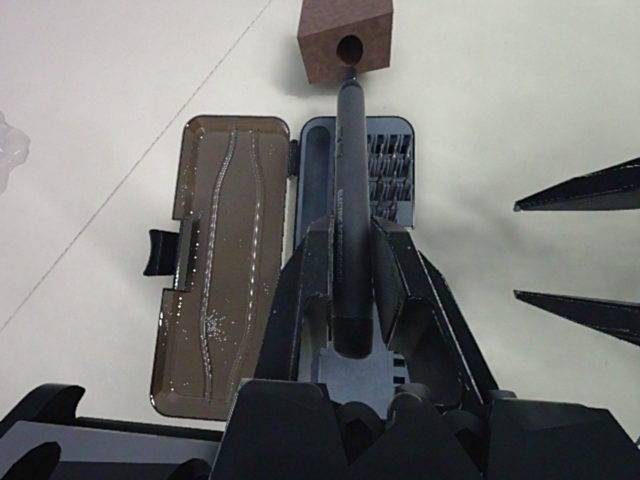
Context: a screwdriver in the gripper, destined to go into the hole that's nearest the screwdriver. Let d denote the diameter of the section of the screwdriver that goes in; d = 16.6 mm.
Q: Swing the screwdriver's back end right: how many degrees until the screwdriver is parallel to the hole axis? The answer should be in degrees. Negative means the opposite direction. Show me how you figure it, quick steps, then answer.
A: Leading end at [350, 72]
50 mm back along its center line: [350, 133]
If it were straight, that would be at [349, 133]
The difference has a component of 1.4 px right
At about 1.85 px/mm, that's 1.4 / 1.85 = 0.8 mm
Its back end leans asin(0.8 / 50) = 1° that way, so its leading end points left
=> -1
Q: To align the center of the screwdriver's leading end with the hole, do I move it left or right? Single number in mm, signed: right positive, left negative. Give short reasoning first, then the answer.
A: Leading end at [350, 72], hole at [349, 52]
Gap along the axis ≈ 17.8 mm
Pushed straight in, it lands at [350, 55]
Its miss has a component of 1.3 px right
Scale that way ≈ 1.55 px/mm
Offset = 1.3 / 1.55 = 0.8 mm
=> -0.8
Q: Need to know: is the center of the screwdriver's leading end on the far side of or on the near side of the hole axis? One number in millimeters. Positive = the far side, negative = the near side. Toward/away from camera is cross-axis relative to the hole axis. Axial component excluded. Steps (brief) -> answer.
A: Leading end at [350, 72], hole at [349, 52]
Gap along the axis ≈ 17.8 mm
Pushed straight in, it lands at [350, 55]
Its miss has a component of 3.0 px to the far side
Scale that way ≈ 1.81 px/mm
Offset = 3.0 / 1.81 = 1.7 mm
=> 1.7
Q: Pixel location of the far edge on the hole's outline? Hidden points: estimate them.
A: [349, 67]
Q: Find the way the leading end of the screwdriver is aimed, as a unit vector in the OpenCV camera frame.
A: [0.05, -0.94, 0.35]
